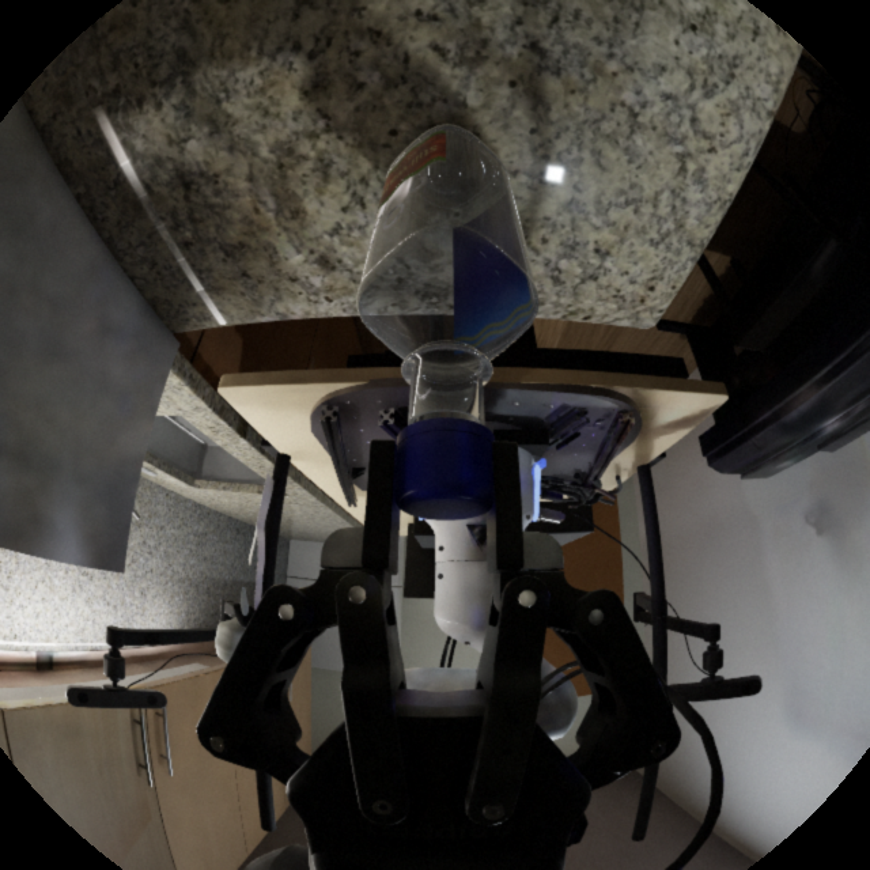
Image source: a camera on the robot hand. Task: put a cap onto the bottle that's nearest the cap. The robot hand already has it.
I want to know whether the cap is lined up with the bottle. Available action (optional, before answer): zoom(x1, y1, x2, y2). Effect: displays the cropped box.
zoom(320, 350, 530, 560)
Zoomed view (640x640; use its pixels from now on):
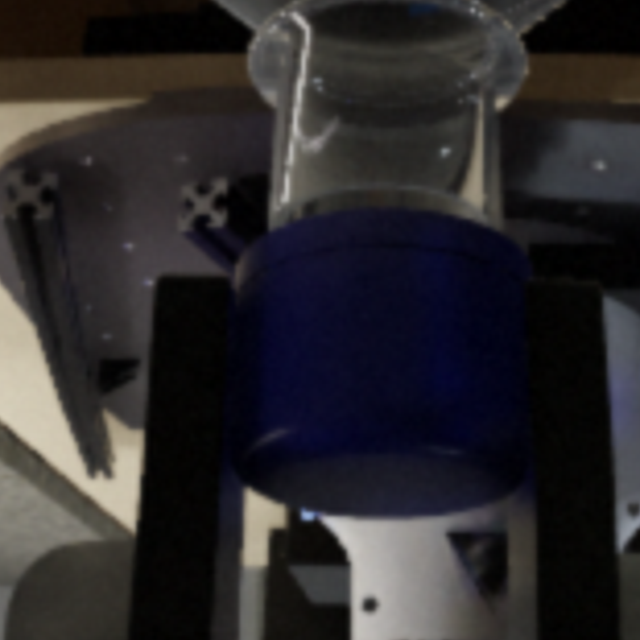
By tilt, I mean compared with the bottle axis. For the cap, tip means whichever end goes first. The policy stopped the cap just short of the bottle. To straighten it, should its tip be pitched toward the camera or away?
Its tip should be pitched toward the camera.
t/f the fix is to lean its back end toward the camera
false
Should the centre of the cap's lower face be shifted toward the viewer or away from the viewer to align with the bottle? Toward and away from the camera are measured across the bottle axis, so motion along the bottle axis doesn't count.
Away
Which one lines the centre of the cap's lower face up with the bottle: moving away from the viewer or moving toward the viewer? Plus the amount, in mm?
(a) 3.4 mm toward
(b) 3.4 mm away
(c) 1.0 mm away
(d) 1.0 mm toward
b
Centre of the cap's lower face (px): [384, 279]
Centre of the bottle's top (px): [385, 232]
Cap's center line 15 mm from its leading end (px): [383, 417]
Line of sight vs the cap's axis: 64°
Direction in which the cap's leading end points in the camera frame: [0.02, -0.89, 0.46]
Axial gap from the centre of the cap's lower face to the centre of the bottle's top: 6.8 mm
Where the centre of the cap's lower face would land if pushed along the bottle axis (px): [385, 219]
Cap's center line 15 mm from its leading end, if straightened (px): [382, 421]
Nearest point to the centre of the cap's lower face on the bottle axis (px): [384, 291]
